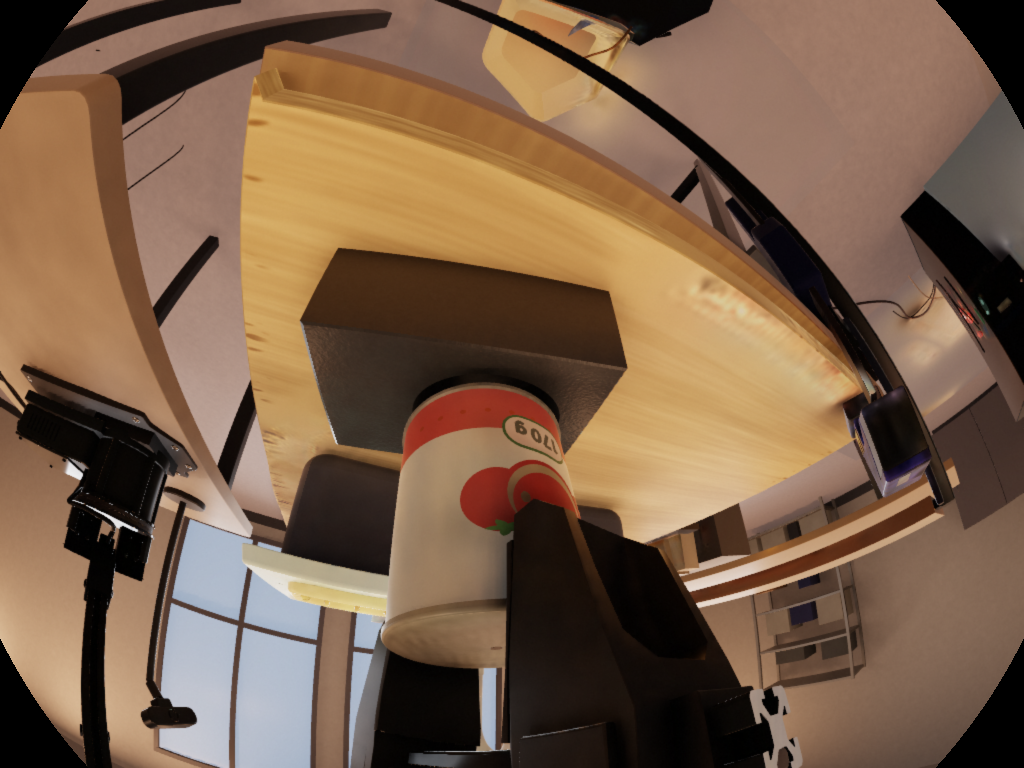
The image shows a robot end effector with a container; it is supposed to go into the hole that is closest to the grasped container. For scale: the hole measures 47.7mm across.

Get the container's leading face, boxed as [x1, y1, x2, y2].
[403, 381, 559, 492]
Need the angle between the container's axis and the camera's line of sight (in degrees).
46 degrees
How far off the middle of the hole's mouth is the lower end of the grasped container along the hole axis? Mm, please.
13.0 mm
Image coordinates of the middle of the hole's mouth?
[485, 419]
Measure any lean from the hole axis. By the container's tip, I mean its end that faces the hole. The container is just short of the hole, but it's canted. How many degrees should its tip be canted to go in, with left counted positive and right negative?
-4°
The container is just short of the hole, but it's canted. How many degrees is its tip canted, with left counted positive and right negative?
+4°
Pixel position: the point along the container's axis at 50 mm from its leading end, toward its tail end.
[493, 610]
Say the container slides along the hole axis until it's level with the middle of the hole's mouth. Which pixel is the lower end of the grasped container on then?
[483, 407]
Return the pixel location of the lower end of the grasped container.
[481, 444]
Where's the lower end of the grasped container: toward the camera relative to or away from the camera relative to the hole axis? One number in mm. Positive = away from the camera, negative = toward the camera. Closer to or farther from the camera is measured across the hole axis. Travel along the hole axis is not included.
-7.2
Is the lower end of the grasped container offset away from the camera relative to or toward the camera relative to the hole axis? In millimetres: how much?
toward, 7.2 mm
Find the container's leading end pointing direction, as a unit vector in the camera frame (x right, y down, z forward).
[-0.09, -0.60, 0.80]
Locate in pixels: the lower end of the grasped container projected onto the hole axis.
[483, 455]
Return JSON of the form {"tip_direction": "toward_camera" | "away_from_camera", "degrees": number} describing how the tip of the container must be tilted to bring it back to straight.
{"tip_direction": "toward_camera", "degrees": 17}
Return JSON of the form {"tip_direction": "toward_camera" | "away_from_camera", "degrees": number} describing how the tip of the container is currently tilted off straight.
{"tip_direction": "away_from_camera", "degrees": 17}
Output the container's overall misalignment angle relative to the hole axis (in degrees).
17 degrees
